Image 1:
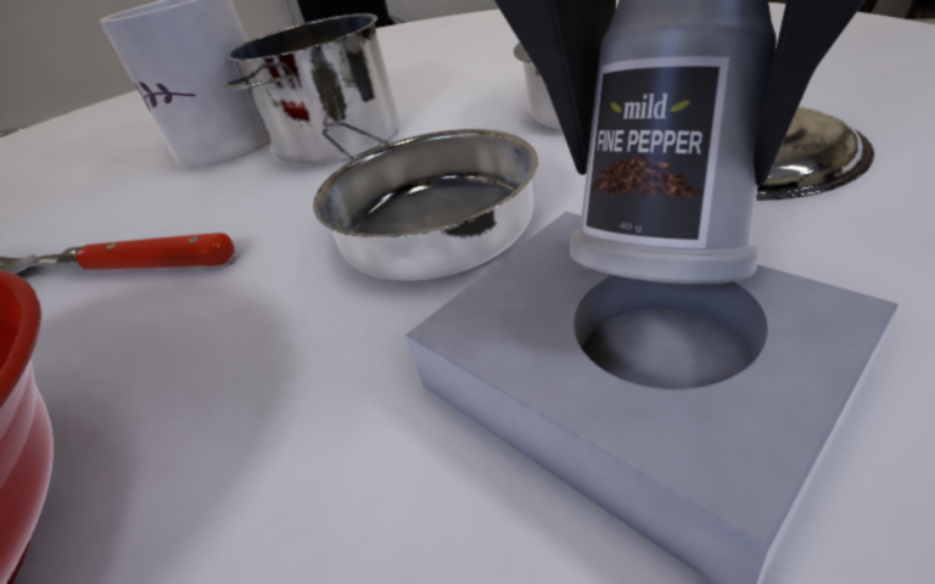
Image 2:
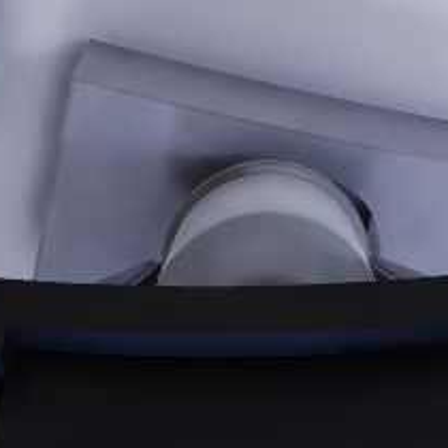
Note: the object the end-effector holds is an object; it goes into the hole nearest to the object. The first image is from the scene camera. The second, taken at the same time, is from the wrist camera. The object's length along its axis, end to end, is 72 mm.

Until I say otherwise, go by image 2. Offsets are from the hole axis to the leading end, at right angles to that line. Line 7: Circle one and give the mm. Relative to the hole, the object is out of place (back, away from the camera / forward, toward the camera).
Forward, toward the camera, 7.8 mm

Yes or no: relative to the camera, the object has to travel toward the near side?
No

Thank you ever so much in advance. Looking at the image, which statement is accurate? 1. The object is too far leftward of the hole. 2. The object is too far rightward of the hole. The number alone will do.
1

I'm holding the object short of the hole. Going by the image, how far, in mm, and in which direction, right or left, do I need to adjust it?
3.9 mm, right

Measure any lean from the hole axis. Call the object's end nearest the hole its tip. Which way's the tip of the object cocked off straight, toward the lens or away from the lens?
Away

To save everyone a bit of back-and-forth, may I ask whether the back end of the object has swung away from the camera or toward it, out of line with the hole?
Toward
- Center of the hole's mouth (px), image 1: [665, 318]
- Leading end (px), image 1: [657, 261]
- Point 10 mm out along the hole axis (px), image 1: [667, 289]
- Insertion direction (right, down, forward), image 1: [0.18, 0.78, 0.60]
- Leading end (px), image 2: [265, 262]
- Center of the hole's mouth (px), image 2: [282, 256]
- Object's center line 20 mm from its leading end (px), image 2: [266, 283]
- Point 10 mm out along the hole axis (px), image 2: [284, 282]
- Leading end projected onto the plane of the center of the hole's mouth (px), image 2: [264, 231]
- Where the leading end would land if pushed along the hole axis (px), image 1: [656, 298]

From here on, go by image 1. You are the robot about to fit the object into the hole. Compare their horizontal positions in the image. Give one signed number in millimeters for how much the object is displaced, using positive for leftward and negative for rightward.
+2.7 mm

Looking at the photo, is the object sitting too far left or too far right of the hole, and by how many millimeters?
Too far left, 2.7 mm

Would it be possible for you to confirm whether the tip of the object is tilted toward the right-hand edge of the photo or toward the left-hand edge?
It is tilted toward the left-hand edge.

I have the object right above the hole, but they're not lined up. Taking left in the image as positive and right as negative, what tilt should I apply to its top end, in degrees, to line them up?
5°
